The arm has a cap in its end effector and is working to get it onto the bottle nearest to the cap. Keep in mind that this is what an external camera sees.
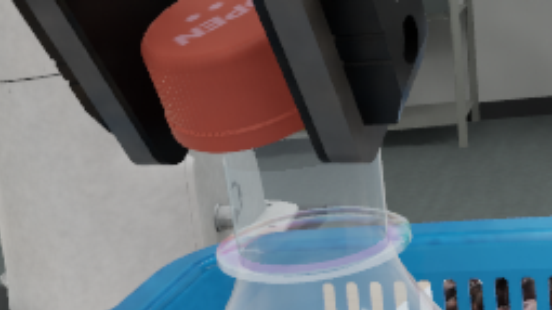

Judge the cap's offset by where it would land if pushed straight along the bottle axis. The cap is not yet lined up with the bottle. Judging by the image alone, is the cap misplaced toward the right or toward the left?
Toward the left

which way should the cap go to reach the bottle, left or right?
right

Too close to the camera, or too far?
Too far.

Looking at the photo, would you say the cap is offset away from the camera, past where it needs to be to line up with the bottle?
Yes

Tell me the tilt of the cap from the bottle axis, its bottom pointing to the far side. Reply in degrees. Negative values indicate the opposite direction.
18

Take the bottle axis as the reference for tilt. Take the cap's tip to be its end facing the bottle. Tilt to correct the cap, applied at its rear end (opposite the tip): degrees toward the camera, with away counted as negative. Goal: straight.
-18°

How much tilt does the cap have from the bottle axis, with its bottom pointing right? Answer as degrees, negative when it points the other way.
9

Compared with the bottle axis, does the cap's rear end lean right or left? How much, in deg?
Left, 9 deg
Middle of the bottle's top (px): (312, 237)
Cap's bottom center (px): (258, 99)
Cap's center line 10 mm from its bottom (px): (238, 41)
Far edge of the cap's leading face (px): (249, 60)
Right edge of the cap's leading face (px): (347, 71)
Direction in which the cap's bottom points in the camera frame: [0.30, 0.72, 0.63]
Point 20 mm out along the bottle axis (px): (295, 115)
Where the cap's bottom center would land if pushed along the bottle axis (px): (279, 236)
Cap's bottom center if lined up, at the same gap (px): (292, 97)
